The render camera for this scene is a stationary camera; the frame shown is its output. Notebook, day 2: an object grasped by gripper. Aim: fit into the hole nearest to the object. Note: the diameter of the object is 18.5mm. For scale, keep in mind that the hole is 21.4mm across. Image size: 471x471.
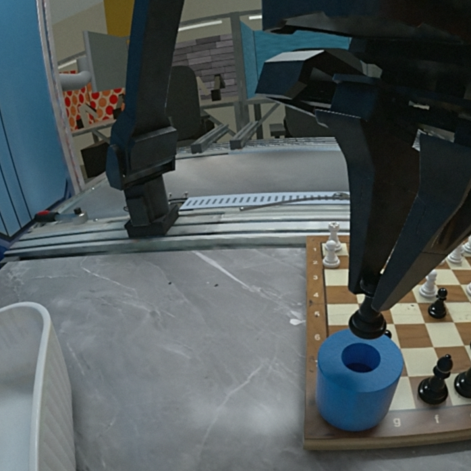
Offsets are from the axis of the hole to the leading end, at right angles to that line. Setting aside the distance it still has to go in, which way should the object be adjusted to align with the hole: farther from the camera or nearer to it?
Farther
